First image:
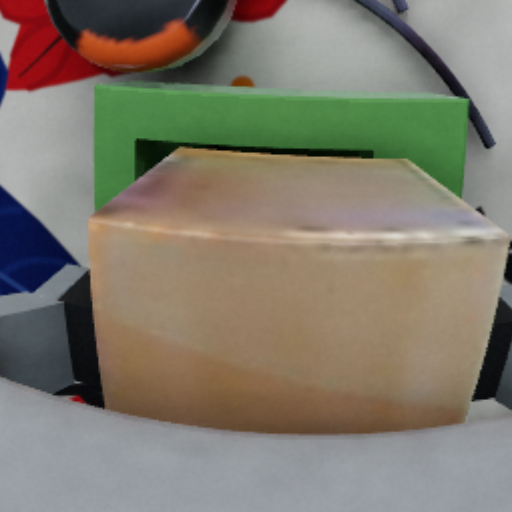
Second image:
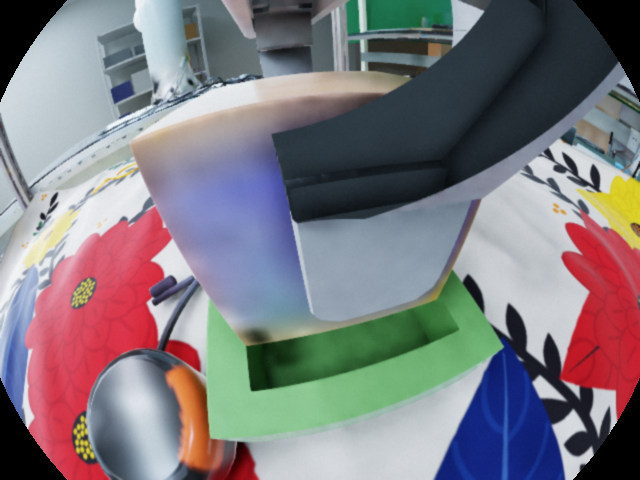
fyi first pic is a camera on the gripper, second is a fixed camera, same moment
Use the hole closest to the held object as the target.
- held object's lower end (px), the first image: (287, 261)
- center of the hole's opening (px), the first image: (249, 258)
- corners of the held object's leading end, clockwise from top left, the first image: (178, 146), (408, 158), (383, 349), (177, 339)
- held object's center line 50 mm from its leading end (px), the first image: (289, 379)
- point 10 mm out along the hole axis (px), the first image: (247, 274)
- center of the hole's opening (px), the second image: (334, 280)
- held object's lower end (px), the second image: (324, 254)
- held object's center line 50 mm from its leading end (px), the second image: (314, 108)
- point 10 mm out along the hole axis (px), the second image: (333, 260)
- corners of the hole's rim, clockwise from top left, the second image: (242, 239), (381, 211), (459, 329), (250, 391)
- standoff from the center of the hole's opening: 3.1 mm
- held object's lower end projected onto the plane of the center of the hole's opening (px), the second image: (324, 260)
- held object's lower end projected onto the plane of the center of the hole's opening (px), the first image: (287, 257)
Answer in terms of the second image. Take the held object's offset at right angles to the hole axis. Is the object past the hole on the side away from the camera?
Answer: Yes
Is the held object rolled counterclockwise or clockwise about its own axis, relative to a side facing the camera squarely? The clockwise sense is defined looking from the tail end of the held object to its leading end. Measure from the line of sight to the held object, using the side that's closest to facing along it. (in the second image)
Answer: counterclockwise
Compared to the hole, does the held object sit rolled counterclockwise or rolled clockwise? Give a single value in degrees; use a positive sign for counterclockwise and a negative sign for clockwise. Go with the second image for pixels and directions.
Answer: -1
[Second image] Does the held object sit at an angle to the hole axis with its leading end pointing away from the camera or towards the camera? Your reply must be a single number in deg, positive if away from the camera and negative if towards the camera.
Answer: 0
